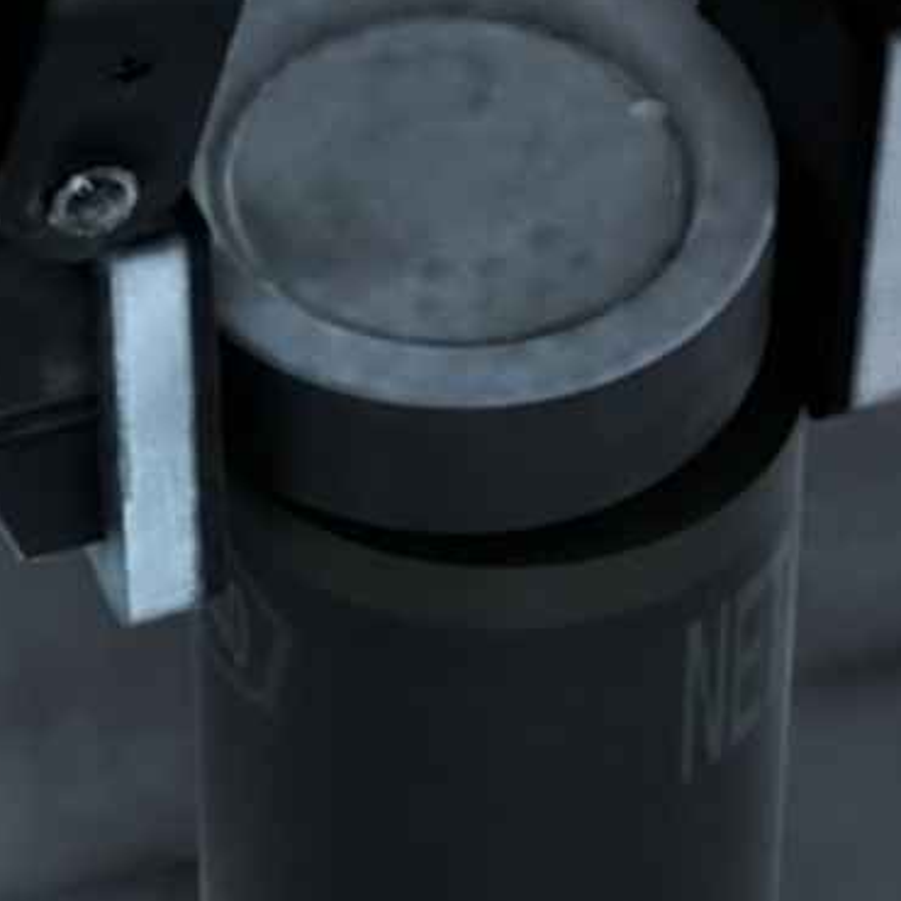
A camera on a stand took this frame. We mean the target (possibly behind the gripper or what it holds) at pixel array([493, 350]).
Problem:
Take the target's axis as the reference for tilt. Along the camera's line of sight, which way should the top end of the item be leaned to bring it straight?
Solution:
Away from the camera
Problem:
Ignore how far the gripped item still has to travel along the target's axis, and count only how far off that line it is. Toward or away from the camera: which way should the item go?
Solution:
Away from the camera
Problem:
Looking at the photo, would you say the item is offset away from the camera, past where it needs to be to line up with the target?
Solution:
No
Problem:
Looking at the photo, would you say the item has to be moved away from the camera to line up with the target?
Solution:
Yes
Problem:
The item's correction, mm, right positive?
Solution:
2.8 mm
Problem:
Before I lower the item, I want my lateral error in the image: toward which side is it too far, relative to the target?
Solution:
The left.
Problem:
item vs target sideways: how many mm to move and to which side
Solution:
2.8 mm, right
